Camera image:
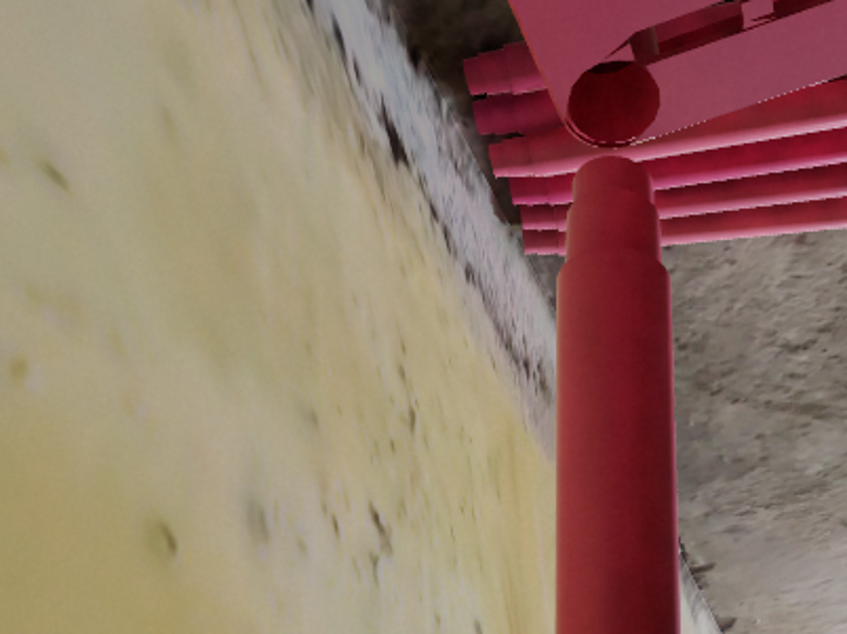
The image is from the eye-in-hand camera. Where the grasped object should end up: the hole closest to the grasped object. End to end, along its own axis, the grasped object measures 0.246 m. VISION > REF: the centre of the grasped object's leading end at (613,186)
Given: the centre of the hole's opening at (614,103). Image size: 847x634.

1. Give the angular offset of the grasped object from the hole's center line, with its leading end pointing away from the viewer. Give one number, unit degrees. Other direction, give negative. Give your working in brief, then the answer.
If it were straight, the grasped object would be seen about 46° from end-on
It's seen about 50° from end-on
Its tail end leans 50 - 46 = 4° away from the viewer, so its leading end points toward the viewer
Answer: -4
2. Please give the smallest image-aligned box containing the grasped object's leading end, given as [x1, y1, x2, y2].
[572, 155, 653, 214]
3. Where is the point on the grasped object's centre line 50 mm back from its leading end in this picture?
(615,391)
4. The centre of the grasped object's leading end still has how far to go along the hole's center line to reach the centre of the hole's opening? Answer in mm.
23.4 mm
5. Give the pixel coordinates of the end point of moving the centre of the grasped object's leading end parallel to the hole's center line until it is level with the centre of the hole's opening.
(600,105)
